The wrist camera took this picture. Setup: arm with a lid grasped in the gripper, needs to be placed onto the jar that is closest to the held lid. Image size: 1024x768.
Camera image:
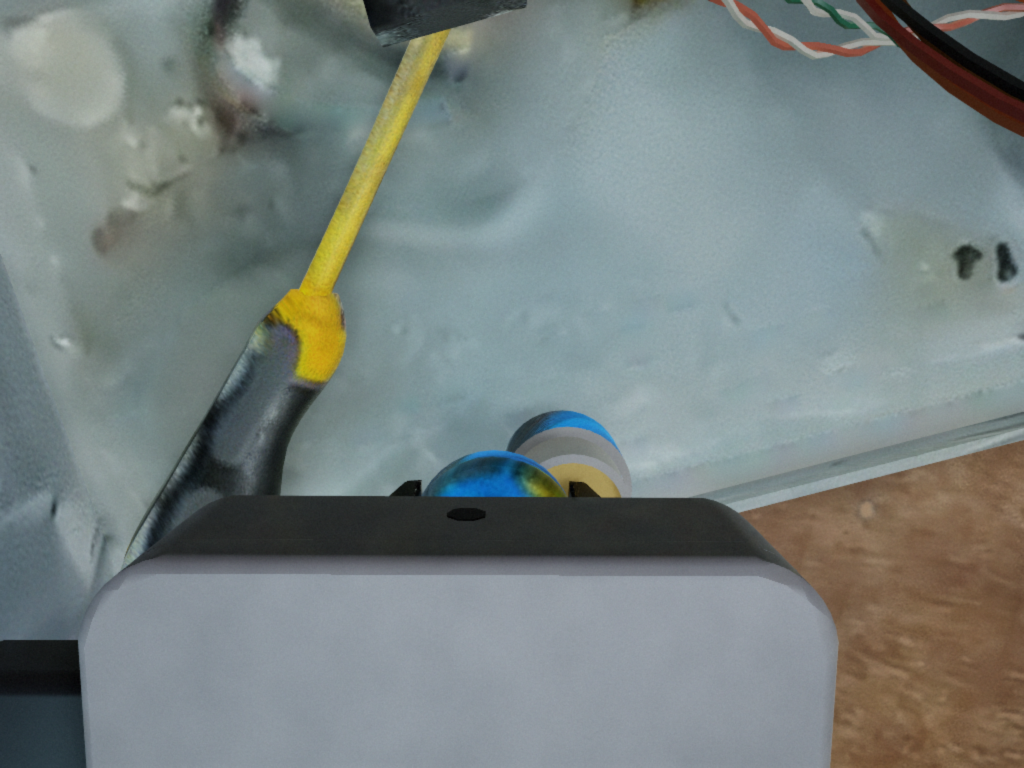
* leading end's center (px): (494, 529)
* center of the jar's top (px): (572, 513)
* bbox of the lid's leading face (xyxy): [414, 450, 573, 608]
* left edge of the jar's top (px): (511, 519)
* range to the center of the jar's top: 18.1 cm
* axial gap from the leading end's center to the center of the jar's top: 10.9 mm
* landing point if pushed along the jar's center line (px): (494, 512)

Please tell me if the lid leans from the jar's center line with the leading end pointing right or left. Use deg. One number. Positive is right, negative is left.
-2

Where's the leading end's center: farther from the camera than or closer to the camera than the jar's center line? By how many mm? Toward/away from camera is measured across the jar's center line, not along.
2.0 mm closer

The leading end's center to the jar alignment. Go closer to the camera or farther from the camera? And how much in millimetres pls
2.0 mm farther

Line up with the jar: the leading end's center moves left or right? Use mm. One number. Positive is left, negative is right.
-17.0

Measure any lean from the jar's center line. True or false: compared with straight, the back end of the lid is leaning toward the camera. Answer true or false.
true

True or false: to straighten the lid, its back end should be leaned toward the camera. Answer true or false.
false
